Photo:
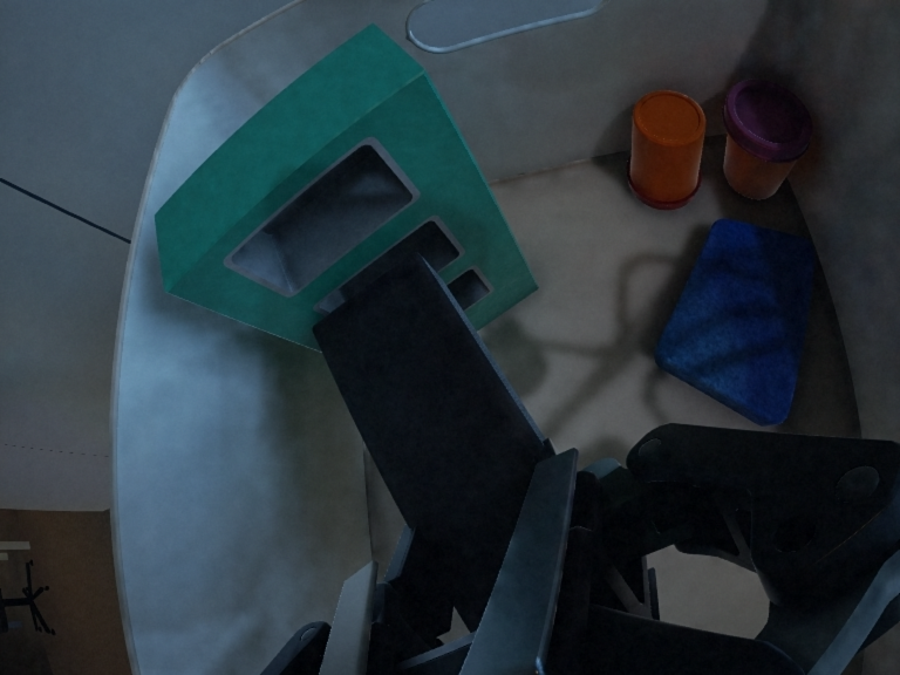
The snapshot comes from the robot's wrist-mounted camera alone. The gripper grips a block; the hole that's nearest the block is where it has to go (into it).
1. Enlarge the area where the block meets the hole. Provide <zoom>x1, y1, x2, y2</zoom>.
<zoom>110, 0, 600, 490</zoom>
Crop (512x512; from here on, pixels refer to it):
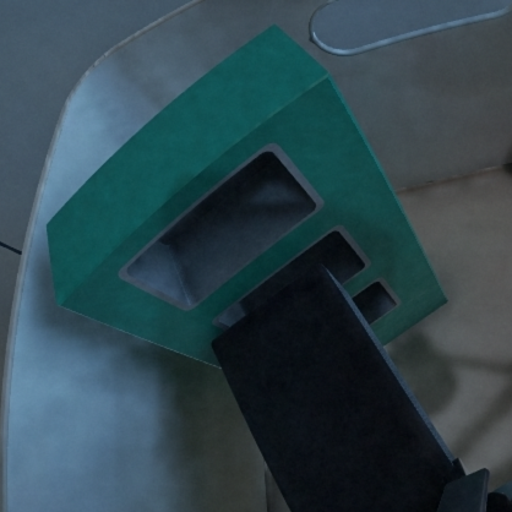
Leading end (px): (278, 313)
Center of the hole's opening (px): (294, 291)
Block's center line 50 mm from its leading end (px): (343, 429)
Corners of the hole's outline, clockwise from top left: (215, 320), (336, 228), (366, 266), (261, 343)
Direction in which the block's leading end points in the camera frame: [-0.49, -0.79, 0.38]
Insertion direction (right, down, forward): [-0.48, -0.79, 0.38]
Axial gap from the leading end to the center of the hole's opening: 0.6 mm
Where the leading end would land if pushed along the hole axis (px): (278, 312)
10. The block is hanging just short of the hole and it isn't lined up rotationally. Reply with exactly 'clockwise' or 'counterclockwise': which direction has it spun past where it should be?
clockwise
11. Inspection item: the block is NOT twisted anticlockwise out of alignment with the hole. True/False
True
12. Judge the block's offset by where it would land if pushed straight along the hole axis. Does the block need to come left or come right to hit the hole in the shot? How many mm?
Right, 8.9 mm
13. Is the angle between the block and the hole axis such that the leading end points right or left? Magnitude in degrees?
Left, 1 degree
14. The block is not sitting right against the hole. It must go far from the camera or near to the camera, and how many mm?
Near to the camera, by 7.3 mm.
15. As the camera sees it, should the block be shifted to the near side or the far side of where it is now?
the near side
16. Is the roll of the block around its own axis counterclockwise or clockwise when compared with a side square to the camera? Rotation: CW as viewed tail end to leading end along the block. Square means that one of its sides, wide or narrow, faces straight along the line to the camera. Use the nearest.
Counterclockwise
